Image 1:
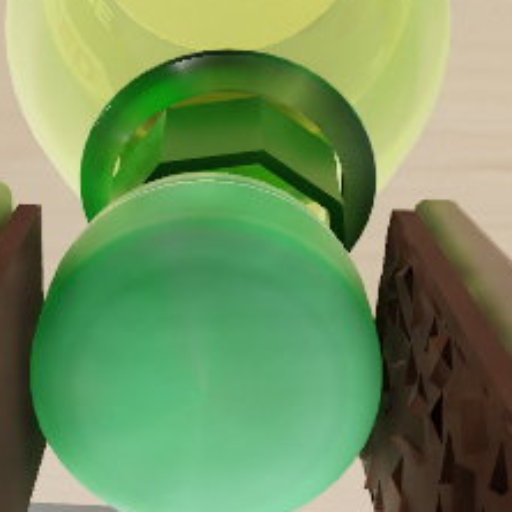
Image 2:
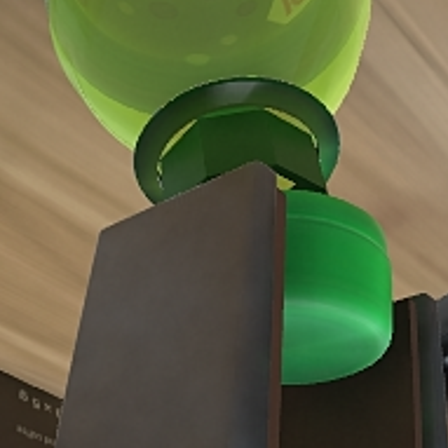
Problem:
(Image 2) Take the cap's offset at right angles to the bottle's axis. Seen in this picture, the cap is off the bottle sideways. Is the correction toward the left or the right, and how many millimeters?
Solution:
Toward the left, 3.8 mm

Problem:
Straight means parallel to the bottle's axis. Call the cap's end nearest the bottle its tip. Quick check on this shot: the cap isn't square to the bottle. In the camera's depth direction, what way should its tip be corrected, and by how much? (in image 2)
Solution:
Away from the camera, 7°

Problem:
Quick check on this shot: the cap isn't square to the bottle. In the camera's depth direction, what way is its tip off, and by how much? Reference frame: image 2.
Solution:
Toward the camera, 7°

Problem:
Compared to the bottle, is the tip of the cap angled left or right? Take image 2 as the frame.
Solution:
Right.
